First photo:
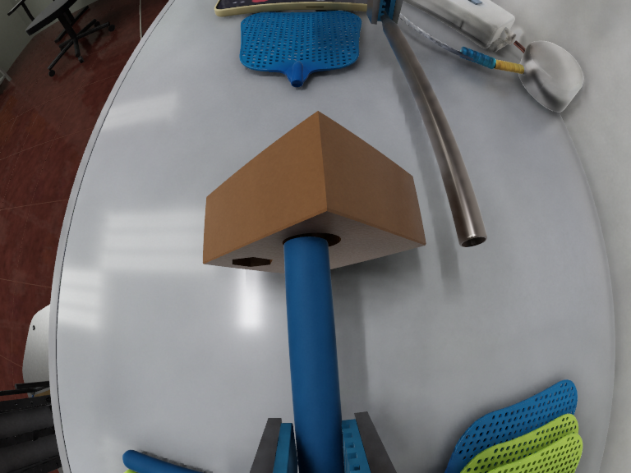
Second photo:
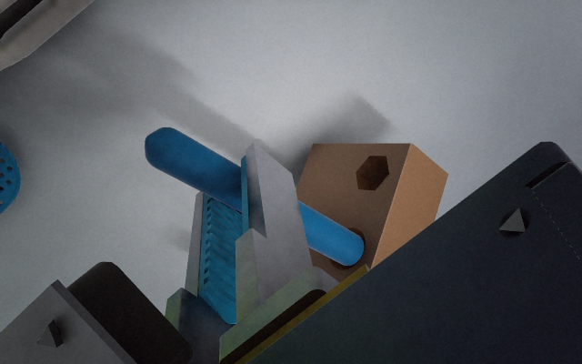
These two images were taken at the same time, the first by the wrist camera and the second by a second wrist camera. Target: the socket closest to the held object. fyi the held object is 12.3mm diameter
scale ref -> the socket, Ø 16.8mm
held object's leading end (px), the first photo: [305, 243]
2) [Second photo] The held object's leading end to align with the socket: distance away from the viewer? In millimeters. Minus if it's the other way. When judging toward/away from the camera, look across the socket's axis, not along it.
3.1
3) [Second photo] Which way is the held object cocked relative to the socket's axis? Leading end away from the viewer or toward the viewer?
away
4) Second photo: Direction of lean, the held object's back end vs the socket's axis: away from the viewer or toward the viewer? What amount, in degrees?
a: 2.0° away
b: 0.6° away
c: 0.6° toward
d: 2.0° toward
d
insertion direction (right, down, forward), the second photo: [0.65, 0.42, 0.63]
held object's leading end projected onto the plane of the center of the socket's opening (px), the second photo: [352, 251]
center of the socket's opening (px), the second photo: [346, 248]
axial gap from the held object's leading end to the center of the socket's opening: 1.1 mm
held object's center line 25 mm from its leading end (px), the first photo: [311, 334]
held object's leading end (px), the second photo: [350, 250]
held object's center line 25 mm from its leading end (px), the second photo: [308, 226]
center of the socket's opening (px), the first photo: [311, 241]
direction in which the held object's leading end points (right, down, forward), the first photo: [-0.07, -0.94, 0.33]
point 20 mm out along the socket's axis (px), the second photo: [313, 228]
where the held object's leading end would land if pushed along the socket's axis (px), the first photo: [305, 239]
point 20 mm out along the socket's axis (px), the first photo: [316, 312]
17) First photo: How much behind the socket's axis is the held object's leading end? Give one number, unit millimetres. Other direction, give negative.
-2.6
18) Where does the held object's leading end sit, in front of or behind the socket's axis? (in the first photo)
in front
